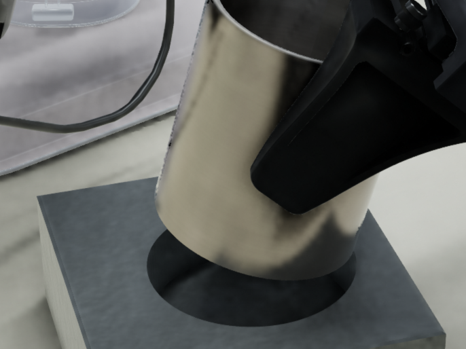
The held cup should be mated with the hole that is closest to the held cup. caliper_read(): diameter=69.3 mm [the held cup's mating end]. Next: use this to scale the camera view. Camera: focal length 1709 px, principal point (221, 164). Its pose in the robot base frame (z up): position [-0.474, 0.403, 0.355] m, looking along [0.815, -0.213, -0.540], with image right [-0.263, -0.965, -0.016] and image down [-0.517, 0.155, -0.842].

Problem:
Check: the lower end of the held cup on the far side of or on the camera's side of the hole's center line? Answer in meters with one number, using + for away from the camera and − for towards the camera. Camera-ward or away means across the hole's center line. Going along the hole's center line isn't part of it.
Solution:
0.006

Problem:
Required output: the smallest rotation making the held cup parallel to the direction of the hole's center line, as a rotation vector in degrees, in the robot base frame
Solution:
[-14, 4, 0]

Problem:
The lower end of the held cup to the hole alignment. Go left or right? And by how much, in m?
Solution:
Left, 0.001 m

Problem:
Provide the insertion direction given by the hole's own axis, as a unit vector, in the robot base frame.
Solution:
[0.00, 0.00, -1.00]

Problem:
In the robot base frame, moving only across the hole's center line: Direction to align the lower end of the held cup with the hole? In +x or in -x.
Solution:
-x

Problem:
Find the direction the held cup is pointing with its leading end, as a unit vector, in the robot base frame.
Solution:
[0.06, 0.25, -0.97]

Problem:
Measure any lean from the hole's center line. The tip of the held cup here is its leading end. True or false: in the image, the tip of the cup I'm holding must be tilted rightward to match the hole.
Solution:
True

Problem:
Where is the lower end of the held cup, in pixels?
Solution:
(255, 215)

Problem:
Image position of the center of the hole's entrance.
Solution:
(251, 262)

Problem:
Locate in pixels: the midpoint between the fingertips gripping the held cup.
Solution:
(265, 123)

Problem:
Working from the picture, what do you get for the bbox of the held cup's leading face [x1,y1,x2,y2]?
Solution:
[154, 157, 355, 280]

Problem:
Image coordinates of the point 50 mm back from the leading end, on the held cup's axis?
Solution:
(294, 89)

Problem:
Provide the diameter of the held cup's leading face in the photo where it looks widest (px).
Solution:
207 px

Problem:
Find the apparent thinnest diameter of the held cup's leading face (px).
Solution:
111 px

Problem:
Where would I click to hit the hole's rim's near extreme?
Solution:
(251, 326)

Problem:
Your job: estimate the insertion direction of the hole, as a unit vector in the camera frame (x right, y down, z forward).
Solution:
[0.02, 0.84, 0.54]

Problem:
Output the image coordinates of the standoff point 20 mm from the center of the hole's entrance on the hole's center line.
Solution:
(251, 212)

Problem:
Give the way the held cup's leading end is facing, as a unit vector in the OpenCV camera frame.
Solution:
[-0.24, 0.82, 0.52]

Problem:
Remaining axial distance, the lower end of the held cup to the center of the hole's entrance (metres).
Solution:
0.014 m

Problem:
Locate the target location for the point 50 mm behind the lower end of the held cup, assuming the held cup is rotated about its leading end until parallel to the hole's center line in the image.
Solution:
(254, 86)

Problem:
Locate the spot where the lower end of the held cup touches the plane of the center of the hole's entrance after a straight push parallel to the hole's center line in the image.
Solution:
(255, 250)
